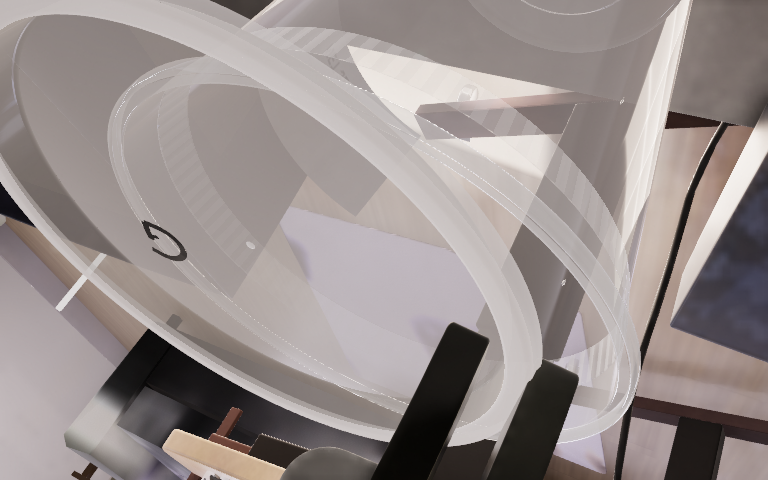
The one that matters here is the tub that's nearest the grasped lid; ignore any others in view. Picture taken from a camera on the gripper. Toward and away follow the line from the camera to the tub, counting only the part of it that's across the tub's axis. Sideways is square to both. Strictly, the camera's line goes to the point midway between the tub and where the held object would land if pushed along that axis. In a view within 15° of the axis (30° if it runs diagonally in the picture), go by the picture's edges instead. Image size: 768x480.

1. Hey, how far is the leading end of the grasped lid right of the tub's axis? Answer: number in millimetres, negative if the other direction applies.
-21.9
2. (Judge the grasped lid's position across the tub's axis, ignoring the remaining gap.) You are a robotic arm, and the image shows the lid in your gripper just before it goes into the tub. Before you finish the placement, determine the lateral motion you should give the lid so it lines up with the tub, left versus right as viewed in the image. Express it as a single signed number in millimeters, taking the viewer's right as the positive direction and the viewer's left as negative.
+21.9 mm
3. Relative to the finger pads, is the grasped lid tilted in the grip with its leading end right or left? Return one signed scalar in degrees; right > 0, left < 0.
-1.1
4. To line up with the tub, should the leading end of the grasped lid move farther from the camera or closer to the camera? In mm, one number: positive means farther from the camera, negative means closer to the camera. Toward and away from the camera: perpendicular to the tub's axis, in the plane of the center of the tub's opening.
9.3
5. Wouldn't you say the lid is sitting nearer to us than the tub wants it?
Yes
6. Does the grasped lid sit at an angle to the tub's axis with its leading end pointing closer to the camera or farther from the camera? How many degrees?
Farther, 3.2 degrees
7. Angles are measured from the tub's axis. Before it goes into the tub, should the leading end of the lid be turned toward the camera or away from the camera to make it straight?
toward
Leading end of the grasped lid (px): (252, 243)
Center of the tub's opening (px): (349, 294)
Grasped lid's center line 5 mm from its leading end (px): (237, 262)
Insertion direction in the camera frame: [0.45, -0.74, 0.49]
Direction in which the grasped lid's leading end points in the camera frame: [0.44, -0.72, 0.54]
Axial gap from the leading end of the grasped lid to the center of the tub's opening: 6.3 mm
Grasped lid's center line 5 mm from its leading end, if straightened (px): (237, 263)
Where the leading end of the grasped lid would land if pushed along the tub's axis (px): (269, 219)
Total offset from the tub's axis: 23.8 mm
